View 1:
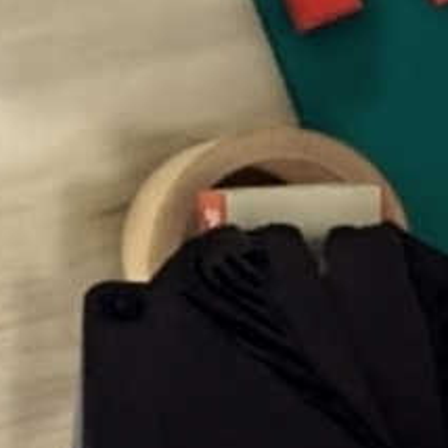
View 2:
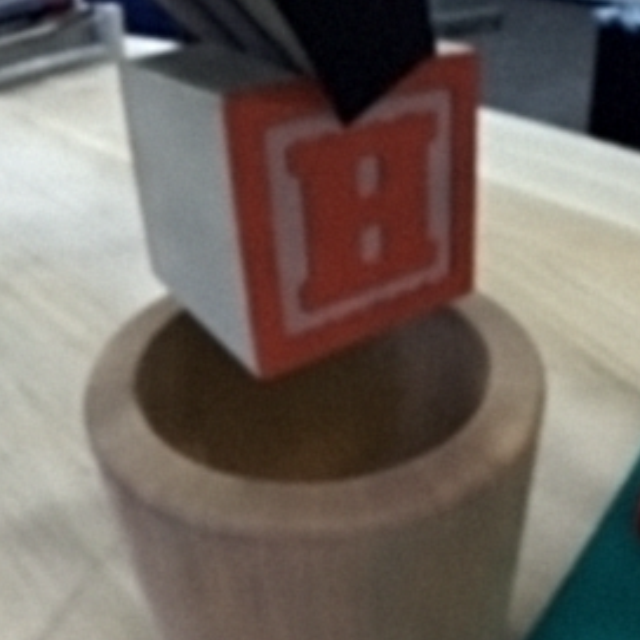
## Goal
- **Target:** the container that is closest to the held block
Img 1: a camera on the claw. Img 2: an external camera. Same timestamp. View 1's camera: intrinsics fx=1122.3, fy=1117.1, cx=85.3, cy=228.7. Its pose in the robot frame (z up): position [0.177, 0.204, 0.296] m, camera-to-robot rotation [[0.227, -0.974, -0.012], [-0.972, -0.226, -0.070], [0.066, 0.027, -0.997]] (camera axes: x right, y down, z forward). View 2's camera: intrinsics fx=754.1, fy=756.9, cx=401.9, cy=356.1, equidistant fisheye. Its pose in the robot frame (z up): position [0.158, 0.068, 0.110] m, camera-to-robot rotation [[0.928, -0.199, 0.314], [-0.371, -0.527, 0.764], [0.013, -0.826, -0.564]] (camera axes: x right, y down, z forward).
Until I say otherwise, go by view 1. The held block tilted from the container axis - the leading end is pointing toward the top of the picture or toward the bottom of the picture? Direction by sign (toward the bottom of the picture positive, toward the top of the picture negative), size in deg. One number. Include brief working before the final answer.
Leading end at (273, 255)
10 mm back along its center line: (283, 259)
If it were straight, that would be at (285, 258)
The difference has a component of 1.2 px toward the bottom of the picture
At about 4.99 px/mm, that's 1.2 / 4.99 = 0.2 mm
Its tail end leans asin(0.2 / 10) = 1° that way, so its leading end points toward the top of the picture
Final answer: -1
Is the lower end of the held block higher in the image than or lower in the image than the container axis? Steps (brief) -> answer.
Leading end at (273, 255), container at (282, 261)
Gap along the axis ≈ 8.0 mm
Pushed straight in, it lands at (264, 254)
Its miss has a component of 7.7 px toward the top of the picture
Scale that way ≈ 4.61 px/mm
Offset = 7.7 / 4.61 = 1.7 mm
Final answer: Higher
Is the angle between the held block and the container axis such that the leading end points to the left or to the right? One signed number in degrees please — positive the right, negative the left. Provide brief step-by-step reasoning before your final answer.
Leading end at (273, 255)
10 mm back along its center line: (283, 259)
If it were straight, that would be at (285, 258)
The difference has a component of 1.2 px to the left
At about 4.95 px/mm, that's 1.2 / 4.95 = 0.2 mm
Its tail end leans asin(0.2 / 10) = 1° that way, so its leading end points to the right
Final answer: 1
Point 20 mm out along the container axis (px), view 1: (306, 267)
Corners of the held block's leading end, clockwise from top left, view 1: (198, 190), (342, 183), (347, 320), (204, 328)
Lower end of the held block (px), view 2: (305, 283)
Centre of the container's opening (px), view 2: (311, 356)
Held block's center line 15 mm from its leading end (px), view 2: (294, 168)
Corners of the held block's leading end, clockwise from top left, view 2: (153, 277), (335, 215), (475, 292), (261, 383)
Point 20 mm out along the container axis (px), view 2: (303, 206)
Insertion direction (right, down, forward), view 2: [-0.01, 0.83, 0.56]
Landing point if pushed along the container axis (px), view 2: (308, 338)
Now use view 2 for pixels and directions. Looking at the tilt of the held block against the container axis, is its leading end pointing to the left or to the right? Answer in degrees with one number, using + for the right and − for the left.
2
